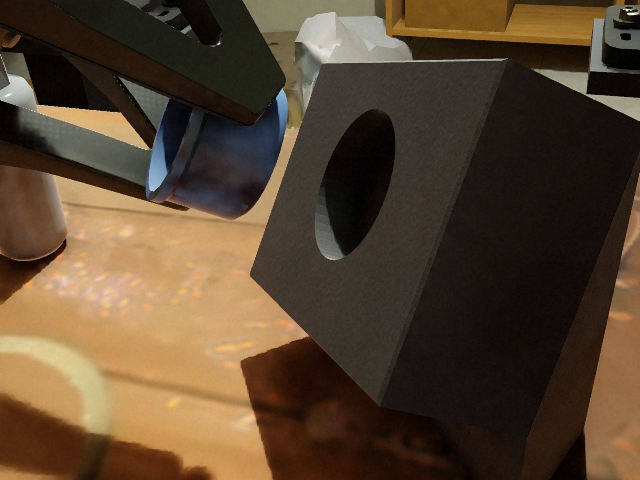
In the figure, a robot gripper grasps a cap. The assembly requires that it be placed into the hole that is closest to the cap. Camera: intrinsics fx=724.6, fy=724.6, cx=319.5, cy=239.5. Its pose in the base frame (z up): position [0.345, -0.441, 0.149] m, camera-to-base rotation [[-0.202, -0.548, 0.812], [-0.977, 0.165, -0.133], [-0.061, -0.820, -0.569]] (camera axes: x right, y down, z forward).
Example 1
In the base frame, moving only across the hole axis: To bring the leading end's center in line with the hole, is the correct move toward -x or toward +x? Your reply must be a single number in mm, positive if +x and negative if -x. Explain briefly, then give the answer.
Move toward the bottom of the picture ≈ -0.3 mm, along [-0.38, 0.46, -0.80]
Move away from the viewer ≈ -6.5 mm, along [0.93, 0.19, -0.33]
x: -0.3 × -0.38 + -6.5 × 0.93 = -5.9 mm
Answer: -5.9

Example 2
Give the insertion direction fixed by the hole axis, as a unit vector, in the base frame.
[0.00, -0.87, -0.50]

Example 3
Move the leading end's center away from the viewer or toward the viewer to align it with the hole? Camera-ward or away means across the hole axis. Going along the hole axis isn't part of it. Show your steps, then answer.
Leading end at (259, 153), hole at (351, 183)
Gap along the axis ≈ 20.9 mm
Pushed straight in, it lands at (340, 181)
Its miss has a component of 11.6 px away from the viewer
Scale that way ≈ 1.78 px/mm
Offset = 11.6 / 1.78 = 6.5 mm
Answer: Toward

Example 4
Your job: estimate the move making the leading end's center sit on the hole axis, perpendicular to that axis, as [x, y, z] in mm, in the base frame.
[-5.9, -1.4, 2.4]

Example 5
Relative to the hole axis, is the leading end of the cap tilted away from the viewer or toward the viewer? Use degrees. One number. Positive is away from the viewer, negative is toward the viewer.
0

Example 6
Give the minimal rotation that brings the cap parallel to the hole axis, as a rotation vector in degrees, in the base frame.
[-1, 0, 0]

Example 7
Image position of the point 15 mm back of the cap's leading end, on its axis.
(195, 130)

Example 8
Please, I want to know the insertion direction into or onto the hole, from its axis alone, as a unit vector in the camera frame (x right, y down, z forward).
[0.88, 0.27, 0.40]

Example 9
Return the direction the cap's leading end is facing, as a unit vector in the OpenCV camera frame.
[0.87, 0.28, 0.40]
